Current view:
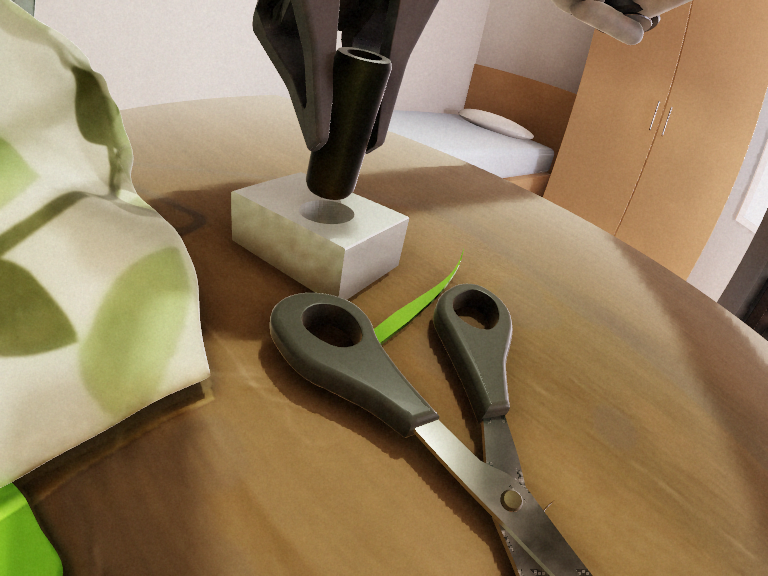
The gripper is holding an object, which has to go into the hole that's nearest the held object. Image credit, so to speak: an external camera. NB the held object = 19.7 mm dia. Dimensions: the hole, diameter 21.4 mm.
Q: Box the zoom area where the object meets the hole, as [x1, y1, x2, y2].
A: [200, 0, 460, 260]
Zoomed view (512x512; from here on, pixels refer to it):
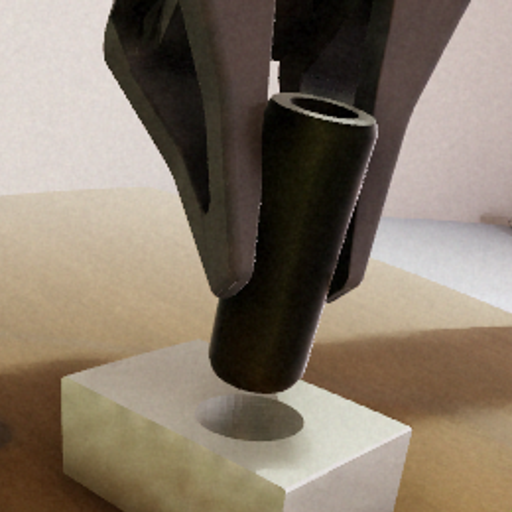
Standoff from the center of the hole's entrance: 6.6 mm
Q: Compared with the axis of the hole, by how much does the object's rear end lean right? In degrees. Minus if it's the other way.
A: 5
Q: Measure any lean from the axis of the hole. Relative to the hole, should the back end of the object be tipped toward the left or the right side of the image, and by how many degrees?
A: Toward the left side, 5 degrees
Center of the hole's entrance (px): [249, 416]
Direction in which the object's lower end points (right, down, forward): [-0.28, 0.65, 0.70]
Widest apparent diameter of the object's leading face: 95 px
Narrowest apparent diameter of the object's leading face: 51 px
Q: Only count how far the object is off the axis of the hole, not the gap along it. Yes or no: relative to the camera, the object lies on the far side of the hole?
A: Yes
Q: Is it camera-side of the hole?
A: No.
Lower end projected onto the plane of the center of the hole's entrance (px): [251, 396]
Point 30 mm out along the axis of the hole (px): [268, 265]
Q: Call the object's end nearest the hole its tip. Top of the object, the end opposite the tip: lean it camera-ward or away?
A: Away
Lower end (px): [254, 367]
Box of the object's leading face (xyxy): [207, 341, 301, 395]
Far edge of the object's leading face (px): [258, 343]
